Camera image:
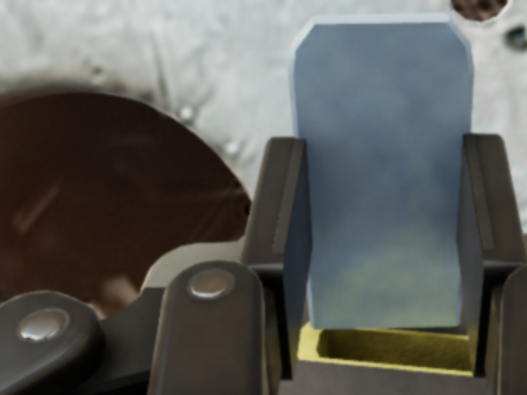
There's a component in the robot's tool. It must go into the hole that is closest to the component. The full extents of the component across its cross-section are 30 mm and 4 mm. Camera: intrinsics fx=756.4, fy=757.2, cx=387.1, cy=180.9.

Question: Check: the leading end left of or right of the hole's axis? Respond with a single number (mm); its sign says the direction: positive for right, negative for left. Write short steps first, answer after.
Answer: Leading end at (385, 321), hole at (403, 349)
Gap along the axis ≈ 3.4 mm
Pushed straight in, it lands at (384, 333)
Its miss has a component of 18.9 px left
Scale that way ≈ 4.98 px/mm
Offset = 18.9 / 4.98 = 3.8 mm
Answer: -3.8
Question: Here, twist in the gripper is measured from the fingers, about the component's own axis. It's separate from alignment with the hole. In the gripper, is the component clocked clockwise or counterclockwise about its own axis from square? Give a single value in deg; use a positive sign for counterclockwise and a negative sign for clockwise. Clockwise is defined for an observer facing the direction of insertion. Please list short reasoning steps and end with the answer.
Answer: Across its leading end, its midline runs from (310, 322) to (459, 319)
Square in the fingers, that would run from (310, 321) to (459, 320)
So it's rolled about 1° counterclockwise
Answer: 1
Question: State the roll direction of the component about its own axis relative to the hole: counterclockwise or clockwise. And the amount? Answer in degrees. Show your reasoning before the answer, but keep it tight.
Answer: Across its leading end, its midline runs from (310, 322) to (459, 319)
Matched to the hole, that would run from (311, 316) to (460, 326)
So it's rolled about 7° counterclockwise
Answer: Counterclockwise, 7 degrees
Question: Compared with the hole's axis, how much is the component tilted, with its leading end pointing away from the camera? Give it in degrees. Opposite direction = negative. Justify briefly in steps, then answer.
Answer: Leading end at (385, 321)
50 mm back along its center line: (381, 95)
If it were straight, that would be at (389, 101)
The difference has a component of 6.3 px away from the camera
At about 2.92 px/mm, that's 6.3 / 2.92 = 2.2 mm
Its rear end leans asin(2.2 / 50) = 3° that way, so its leading end points towards the camera
Answer: -3
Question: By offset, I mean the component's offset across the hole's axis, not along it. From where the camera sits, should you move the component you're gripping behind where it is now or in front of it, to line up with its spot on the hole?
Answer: In front
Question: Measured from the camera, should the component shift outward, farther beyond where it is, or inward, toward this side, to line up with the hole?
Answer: Inward
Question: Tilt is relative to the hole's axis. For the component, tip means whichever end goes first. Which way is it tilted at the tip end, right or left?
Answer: right
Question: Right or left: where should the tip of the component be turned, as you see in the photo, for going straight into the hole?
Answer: left
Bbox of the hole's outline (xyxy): [314, 326, 490, 373]
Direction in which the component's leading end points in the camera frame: [0.01, 0.85, 0.53]
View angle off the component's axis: 47 degrees
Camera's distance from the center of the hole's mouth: 15.4 cm
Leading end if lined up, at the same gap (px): (403, 337)
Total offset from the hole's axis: 5.7 mm
